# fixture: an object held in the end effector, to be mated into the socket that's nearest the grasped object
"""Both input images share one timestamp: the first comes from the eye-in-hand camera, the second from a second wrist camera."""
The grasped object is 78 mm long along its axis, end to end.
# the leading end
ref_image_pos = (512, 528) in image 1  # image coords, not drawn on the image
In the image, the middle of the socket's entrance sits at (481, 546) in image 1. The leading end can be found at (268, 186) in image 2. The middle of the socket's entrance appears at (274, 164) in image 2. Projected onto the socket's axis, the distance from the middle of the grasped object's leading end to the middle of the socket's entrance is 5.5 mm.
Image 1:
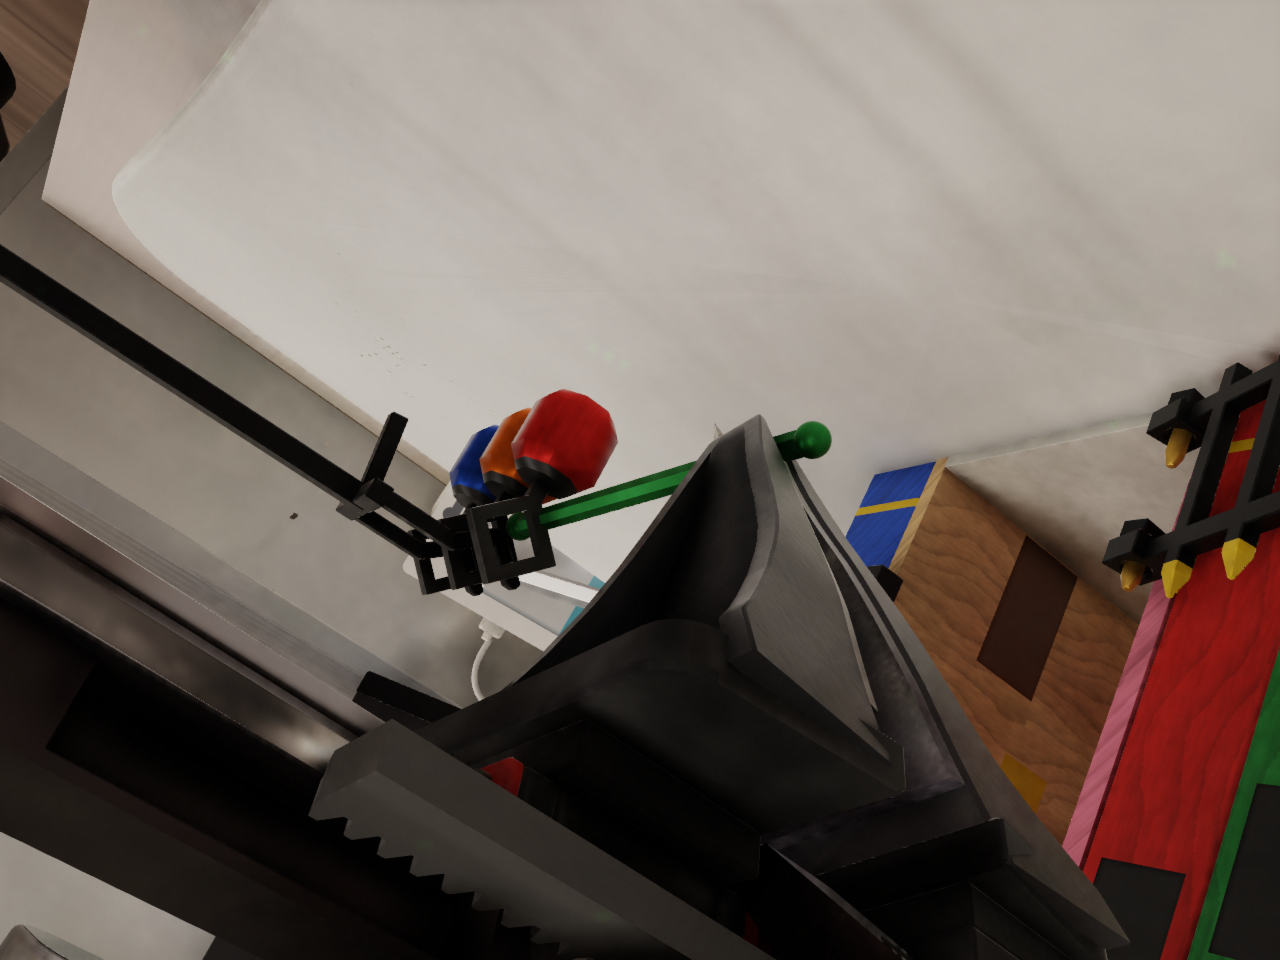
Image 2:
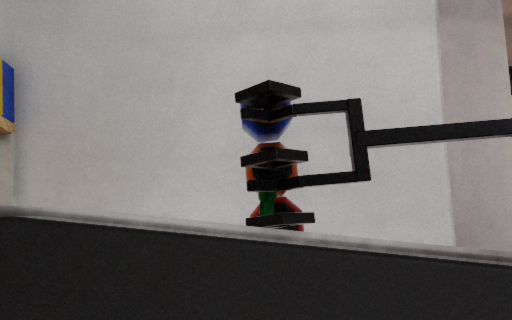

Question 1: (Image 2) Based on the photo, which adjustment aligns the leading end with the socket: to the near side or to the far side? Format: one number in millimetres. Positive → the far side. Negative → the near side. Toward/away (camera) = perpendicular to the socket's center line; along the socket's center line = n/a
-4.6

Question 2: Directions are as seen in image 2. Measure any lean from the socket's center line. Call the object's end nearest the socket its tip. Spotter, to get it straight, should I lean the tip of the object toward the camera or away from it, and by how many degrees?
Away from the camera, 9.6°

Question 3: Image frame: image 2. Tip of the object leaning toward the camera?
Yes

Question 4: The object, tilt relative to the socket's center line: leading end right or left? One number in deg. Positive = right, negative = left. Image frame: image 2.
+9.4

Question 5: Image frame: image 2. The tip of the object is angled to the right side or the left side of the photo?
It is angled to the right side.
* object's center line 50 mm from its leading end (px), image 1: (691, 475)
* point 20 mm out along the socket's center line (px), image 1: (519, 535)
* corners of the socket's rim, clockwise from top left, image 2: (253, 165), (276, 160), (296, 162), (273, 167)
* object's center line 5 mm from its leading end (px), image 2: (267, 203)
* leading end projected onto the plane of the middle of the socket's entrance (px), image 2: (266, 167)
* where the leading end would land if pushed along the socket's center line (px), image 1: (501, 531)

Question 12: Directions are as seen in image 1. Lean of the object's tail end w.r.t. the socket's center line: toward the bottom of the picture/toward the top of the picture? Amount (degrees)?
up, 0.3 deg

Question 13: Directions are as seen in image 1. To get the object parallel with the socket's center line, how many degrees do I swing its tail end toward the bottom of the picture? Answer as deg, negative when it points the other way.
+0.3
